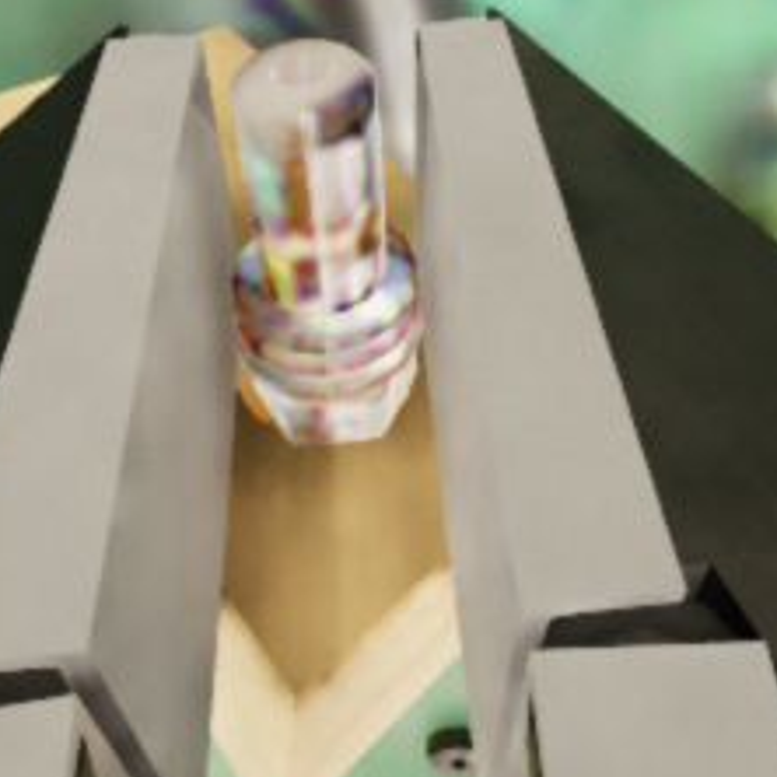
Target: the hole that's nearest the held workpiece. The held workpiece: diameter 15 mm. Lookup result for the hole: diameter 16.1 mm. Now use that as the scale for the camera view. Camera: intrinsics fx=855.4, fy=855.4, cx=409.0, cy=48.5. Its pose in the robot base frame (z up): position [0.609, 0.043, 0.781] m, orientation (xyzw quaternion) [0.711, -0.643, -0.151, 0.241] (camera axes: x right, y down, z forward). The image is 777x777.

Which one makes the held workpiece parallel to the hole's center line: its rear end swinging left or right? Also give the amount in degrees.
9° right
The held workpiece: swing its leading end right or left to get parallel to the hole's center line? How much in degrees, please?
9° left
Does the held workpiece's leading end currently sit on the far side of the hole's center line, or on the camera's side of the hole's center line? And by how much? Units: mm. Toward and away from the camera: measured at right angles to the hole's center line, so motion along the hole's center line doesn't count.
5 mm to the camera's side
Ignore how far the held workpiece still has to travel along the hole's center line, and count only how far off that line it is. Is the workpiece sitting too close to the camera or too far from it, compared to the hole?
Too close
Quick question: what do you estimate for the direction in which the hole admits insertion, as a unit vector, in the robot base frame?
[-1.00, 0.00, 0.00]
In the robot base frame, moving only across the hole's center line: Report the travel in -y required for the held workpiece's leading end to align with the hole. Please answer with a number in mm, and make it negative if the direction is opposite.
-1
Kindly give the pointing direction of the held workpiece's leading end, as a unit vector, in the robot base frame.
[-0.99, -0.16, 0.04]
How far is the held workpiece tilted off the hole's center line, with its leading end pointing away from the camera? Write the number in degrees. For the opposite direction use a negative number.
-1
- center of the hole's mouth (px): [325, 360]
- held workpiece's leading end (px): [337, 384]
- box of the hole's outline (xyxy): [234, 290, 413, 442]
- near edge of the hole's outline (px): [314, 442]
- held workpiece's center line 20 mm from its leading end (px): [316, 200]
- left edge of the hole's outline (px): [235, 350]
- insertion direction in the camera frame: [-0.13, 0.84, 0.52]
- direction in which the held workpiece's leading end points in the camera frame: [0.03, 0.86, 0.50]
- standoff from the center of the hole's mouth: 3 mm
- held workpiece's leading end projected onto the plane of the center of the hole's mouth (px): [333, 410]
